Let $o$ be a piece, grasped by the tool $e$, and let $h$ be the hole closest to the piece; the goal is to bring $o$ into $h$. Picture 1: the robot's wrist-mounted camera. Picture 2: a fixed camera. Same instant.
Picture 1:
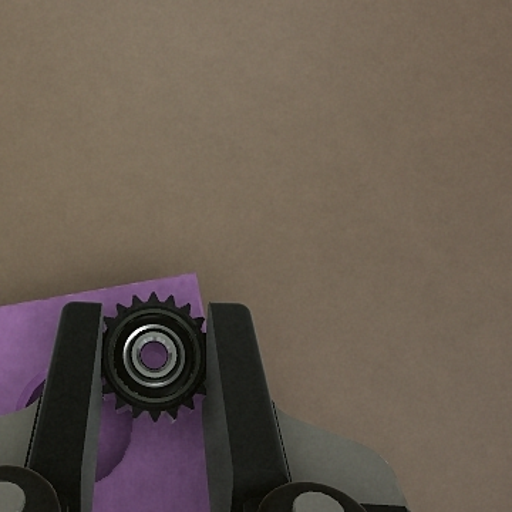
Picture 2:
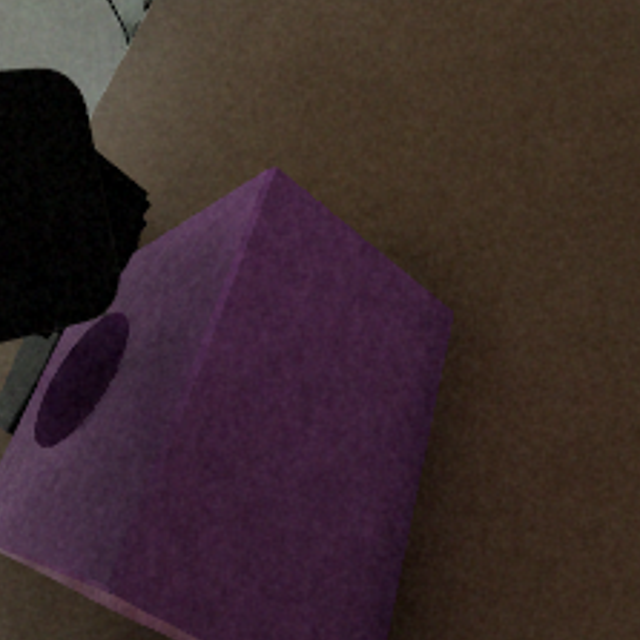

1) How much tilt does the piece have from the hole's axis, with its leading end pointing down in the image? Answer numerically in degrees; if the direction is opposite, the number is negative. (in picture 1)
-1
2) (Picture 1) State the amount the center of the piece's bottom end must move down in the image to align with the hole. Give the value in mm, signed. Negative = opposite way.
8.4
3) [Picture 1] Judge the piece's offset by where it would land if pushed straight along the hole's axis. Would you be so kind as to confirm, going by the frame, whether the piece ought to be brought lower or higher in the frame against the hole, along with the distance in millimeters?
Lower, 8.4 mm
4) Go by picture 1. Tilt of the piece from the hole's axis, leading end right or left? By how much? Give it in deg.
5° left
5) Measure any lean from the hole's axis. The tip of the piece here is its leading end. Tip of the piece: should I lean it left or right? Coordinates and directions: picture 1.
Right.
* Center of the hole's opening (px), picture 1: (72, 422)
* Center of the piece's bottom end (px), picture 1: (152, 364)
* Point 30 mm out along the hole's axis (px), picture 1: (38, 404)
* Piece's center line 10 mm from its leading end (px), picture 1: (154, 355)
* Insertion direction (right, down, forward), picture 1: [0.12, 0.40, 0.91]
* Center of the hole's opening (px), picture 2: (78, 378)
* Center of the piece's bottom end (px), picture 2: (93, 267)
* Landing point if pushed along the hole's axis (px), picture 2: (162, 314)
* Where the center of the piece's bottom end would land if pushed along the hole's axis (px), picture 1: (156, 373)
